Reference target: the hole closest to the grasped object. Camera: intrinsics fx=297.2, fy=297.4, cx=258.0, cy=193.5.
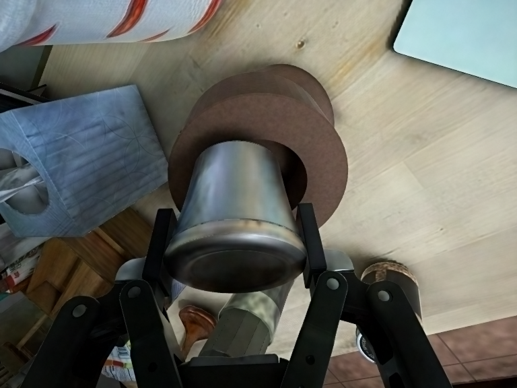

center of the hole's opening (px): (258, 184)
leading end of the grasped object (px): (237, 171)
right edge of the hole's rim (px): (307, 183)
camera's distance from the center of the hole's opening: 19.1 cm
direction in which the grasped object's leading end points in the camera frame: [-0.04, -0.80, 0.60]
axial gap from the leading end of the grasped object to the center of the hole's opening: 0.0122 m
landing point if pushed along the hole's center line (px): (237, 161)
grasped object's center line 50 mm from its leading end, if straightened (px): (234, 225)
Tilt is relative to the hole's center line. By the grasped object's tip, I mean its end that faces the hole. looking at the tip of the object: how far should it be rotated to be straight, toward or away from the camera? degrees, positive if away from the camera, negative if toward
+21°
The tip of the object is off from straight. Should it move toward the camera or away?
away
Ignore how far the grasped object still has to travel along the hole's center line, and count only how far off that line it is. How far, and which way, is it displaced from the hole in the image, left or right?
12.8 mm left
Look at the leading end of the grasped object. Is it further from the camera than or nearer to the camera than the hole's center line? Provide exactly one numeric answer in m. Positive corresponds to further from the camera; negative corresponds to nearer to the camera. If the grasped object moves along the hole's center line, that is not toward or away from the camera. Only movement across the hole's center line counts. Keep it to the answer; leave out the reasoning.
-0.0167
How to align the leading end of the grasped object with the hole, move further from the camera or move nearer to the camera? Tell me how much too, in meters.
further, 0.0167 m
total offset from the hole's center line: 0.0211 m
